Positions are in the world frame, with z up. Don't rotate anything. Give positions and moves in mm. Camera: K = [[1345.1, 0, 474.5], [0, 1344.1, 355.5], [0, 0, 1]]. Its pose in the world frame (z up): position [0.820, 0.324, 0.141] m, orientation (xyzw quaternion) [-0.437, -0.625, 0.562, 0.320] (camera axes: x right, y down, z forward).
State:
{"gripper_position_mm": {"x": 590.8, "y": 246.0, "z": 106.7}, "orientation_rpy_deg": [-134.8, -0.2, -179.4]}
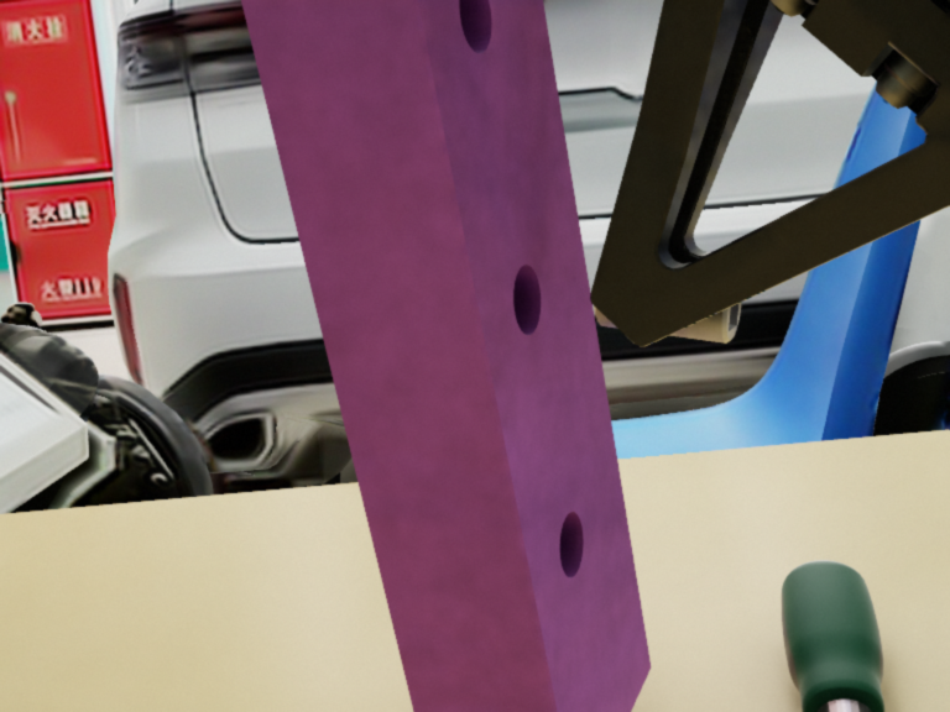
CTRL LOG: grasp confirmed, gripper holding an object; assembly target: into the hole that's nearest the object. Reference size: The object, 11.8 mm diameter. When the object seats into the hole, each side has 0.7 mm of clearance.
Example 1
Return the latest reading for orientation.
[-134.8, -0.2, -179.4]

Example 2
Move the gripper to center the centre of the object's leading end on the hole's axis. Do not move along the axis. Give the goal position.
{"x": 588.7, "y": 246.0, "z": 105.7}

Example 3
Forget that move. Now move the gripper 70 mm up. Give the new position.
{"x": 590.8, "y": 246.0, "z": 176.7}
